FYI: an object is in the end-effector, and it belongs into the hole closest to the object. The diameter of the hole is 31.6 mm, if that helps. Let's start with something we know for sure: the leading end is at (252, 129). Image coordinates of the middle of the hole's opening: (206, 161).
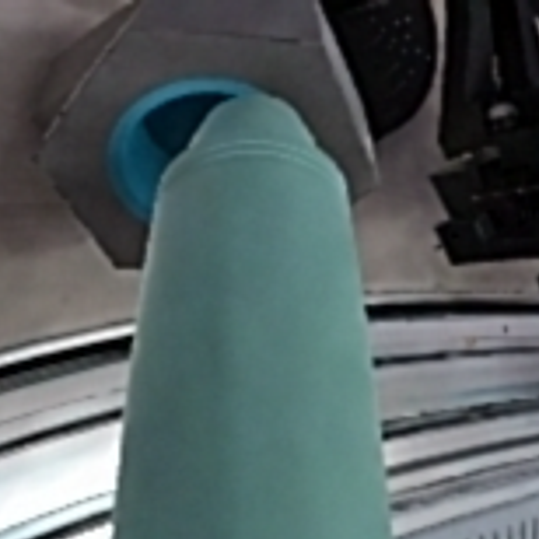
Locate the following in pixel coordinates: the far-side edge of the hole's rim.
(199, 226)
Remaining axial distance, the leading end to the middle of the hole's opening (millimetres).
3.0 mm
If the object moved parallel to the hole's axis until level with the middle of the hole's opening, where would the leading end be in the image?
(253, 123)
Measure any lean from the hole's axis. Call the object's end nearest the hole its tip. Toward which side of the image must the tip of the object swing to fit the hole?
Right
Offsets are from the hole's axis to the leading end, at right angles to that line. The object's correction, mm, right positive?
-7.4 mm
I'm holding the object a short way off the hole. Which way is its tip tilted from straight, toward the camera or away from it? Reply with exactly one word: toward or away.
toward
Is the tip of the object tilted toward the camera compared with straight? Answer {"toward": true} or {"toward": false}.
{"toward": true}
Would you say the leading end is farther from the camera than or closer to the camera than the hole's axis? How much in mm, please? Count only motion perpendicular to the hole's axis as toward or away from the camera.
Closer, 9.4 mm
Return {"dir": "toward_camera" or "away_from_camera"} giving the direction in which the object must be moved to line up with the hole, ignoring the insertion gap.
{"dir": "away_from_camera"}
